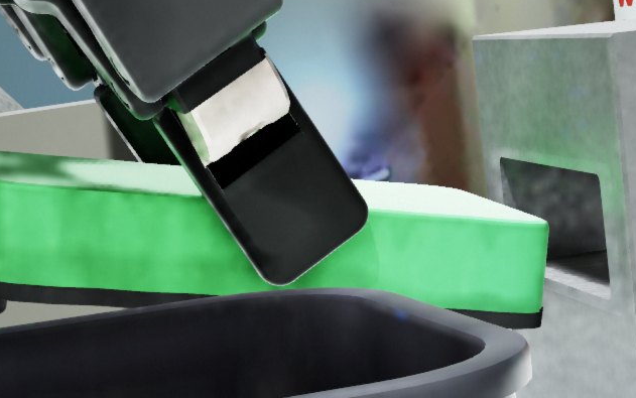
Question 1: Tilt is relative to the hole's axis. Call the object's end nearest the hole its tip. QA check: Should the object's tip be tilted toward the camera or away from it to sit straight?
The tip should be tilted 6° toward the camera.
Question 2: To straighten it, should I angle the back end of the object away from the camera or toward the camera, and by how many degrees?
Away from the camera, 6 degrees
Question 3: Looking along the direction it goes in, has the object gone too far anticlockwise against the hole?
No
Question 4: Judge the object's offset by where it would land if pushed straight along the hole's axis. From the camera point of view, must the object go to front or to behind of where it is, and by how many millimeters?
To front, 10 mm
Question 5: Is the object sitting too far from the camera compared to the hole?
Yes
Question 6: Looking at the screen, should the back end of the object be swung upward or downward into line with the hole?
downward
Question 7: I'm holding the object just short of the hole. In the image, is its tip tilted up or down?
Down
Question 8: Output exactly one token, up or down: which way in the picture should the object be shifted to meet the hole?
up
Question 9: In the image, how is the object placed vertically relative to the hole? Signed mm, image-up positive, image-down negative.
-5 mm
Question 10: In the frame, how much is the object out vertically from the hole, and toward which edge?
5 mm, toward the bottom edge
